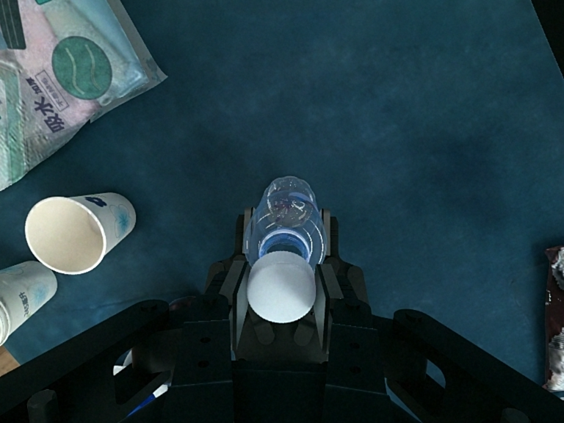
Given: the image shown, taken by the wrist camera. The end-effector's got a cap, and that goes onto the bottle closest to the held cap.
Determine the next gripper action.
Tilt the cap's back end 5 degrees to the near side, pivoting on its leading end. Move the cap 0.5 cm to the far side. Then guide it straight on.
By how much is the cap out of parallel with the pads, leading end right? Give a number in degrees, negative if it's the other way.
0
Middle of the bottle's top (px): [283, 262]
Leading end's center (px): [281, 280]
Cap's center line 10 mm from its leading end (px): [281, 292]
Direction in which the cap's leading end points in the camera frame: [0.02, -0.31, 0.95]
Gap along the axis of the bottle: 3.6 cm
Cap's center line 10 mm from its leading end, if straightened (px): [280, 290]
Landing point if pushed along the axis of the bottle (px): [284, 254]
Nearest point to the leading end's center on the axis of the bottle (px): [281, 290]
